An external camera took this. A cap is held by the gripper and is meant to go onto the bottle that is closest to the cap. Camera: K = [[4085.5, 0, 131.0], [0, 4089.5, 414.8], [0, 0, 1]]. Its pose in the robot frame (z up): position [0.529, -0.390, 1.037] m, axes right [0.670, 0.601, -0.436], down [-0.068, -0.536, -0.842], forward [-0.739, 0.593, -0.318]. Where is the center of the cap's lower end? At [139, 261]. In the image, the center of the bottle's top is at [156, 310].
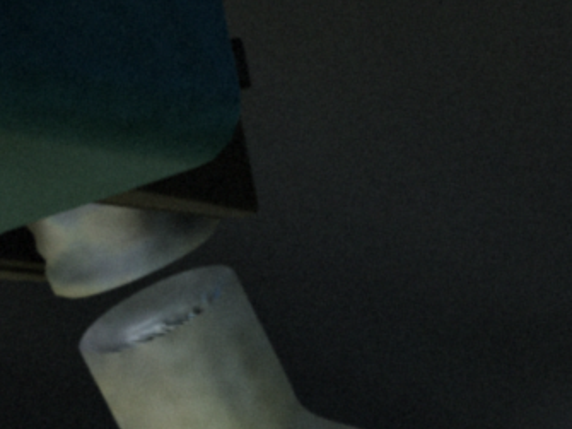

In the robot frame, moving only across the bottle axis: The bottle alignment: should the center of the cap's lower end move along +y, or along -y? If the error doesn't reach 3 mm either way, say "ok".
-y

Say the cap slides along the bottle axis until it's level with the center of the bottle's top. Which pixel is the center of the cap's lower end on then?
[150, 282]

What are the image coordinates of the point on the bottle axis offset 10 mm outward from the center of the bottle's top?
[128, 256]

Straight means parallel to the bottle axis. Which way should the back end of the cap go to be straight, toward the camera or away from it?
Toward the camera, by 6°.

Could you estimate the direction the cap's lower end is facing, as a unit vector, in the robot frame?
[0.05, -0.11, -0.99]

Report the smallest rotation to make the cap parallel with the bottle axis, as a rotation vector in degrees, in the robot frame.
[6, 3, 0]

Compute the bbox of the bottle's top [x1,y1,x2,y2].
[79, 265, 235, 357]

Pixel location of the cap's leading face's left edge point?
[56, 299]

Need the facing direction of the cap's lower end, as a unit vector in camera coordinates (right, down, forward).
[0.41, 0.89, 0.21]

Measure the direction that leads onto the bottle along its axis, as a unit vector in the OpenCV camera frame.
[0.44, 0.84, 0.32]

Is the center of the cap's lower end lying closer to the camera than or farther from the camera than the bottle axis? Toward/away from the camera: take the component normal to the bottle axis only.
Farther

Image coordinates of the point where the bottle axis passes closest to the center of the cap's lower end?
[146, 289]

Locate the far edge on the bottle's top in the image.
[145, 287]

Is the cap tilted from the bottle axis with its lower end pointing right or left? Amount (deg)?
3° left

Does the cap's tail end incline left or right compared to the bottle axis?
Right

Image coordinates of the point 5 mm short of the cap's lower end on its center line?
[126, 233]

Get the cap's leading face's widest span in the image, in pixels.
180

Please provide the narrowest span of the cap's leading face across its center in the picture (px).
33

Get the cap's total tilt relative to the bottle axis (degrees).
7
